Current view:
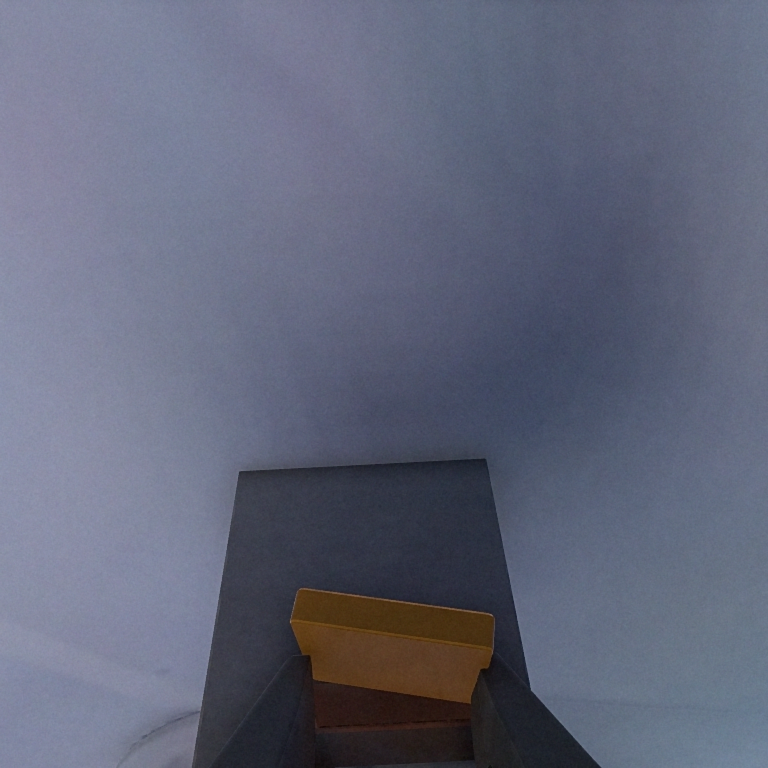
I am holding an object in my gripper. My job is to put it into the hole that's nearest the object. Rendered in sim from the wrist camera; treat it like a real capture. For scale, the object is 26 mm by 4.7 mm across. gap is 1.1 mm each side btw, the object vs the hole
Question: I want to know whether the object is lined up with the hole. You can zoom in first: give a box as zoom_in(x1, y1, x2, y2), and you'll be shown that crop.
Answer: zoom_in(190, 418, 540, 768)
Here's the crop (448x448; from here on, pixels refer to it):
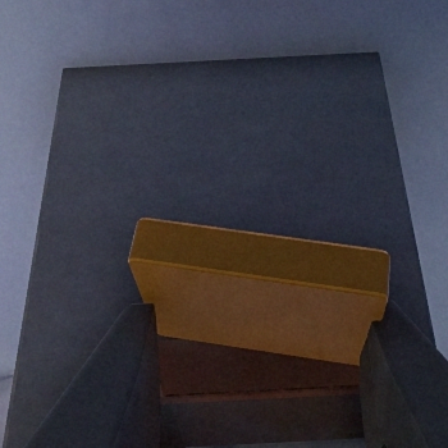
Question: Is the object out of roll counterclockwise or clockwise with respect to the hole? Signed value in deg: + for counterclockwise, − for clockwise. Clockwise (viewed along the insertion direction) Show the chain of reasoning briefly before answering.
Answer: Across its leading end, its midline runs from [159, 315] to [370, 347]
Matched to the hole, that would run from [156, 336] to [369, 325]
So it's rolled about 11° clockwise
So: -11
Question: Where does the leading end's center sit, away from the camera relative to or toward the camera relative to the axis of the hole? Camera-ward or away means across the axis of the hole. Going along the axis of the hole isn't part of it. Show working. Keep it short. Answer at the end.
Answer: Leading end at [263, 331], hole at [265, 362]
Gap along the axis ≈ 3.2 mm
Pushed straight in, it lands at [264, 343]
Its miss has a component of 19.1 px away from the camera
Scale that way ≈ 8.03 px/mm
Offset = 19.1 / 8.03 = 2.4 mm
So: away
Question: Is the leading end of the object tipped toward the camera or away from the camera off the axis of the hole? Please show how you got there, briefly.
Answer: Leading end at [263, 331]
20 mm back along its center line: [259, 275]
If it were straight, that would be at [258, 242]
The difference has a component of 31.6 px toward the camera
At about 8.6 px/mm, that's 31.6 / 8.6 = 3.7 mm
Its rear end leans asin(3.7 / 20) = 11° that way, so its leading end points away from the camera
So: away
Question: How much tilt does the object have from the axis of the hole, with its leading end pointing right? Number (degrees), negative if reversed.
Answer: 0
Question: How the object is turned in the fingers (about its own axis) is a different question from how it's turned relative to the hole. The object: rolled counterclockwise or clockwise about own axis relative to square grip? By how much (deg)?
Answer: clockwise, 10°
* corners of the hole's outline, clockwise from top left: [151, 340], [376, 329], [384, 385], [148, 397]
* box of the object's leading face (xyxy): [155, 296, 371, 367]
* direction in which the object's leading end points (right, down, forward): [0.03, 0.62, 0.79]
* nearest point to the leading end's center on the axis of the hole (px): [264, 350]
